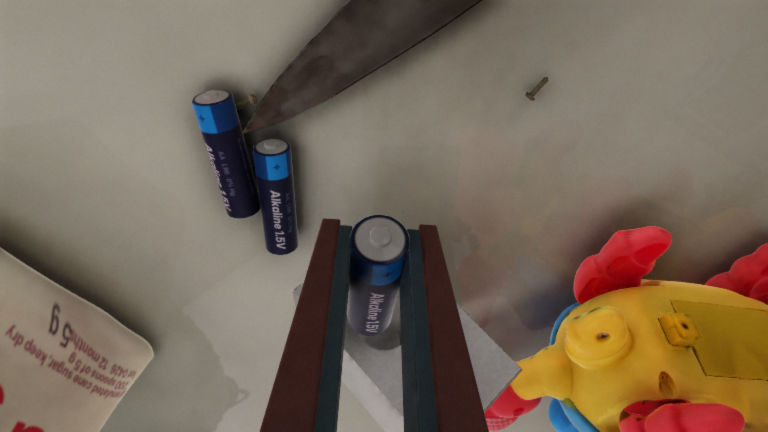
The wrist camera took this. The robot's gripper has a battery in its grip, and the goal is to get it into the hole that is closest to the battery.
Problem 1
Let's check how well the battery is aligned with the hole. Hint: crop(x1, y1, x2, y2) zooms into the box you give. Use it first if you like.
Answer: crop(270, 220, 440, 390)
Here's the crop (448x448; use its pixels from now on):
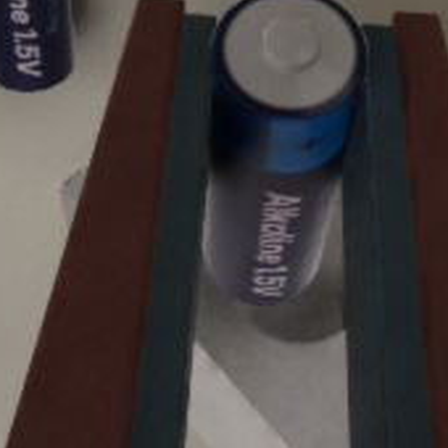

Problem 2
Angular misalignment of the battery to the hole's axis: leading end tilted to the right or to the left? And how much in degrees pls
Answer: 2 degrees right

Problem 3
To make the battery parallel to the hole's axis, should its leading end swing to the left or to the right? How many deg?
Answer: 2 degrees left

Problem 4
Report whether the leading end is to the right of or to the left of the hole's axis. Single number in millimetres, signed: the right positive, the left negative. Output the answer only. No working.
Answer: -5.1

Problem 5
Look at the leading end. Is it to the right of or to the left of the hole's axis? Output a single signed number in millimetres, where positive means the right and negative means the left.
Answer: -5.1

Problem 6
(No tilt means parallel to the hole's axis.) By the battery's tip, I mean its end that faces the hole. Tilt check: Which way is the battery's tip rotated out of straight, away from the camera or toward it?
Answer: The tip is rotated 4° toward the camera.

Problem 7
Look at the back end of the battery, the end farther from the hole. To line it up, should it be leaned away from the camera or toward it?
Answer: Toward it
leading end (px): [261, 250]
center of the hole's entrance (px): [299, 267]
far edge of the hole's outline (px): [319, 199]
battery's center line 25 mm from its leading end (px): [274, 163]
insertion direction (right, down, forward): [-0.10, 0.47, 0.88]
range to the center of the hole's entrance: 16.0 cm
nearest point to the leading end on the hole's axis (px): [304, 254]
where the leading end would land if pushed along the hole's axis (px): [258, 263]
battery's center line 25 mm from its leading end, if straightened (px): [278, 180]
